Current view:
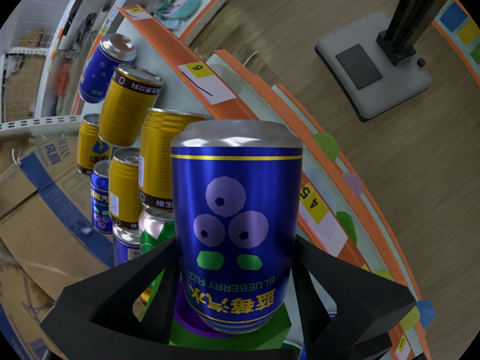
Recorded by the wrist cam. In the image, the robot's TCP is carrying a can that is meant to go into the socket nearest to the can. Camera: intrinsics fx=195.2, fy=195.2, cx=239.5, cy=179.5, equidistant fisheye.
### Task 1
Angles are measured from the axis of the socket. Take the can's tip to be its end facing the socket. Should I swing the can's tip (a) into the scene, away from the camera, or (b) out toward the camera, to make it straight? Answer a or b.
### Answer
a

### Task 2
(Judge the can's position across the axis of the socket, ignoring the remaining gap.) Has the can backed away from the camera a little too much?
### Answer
No

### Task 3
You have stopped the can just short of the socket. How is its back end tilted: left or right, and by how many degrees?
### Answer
Left, 4°

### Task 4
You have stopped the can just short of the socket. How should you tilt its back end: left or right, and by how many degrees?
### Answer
Right, 4°

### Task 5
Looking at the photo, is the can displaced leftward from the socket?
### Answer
No

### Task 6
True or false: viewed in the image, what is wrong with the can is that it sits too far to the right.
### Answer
True
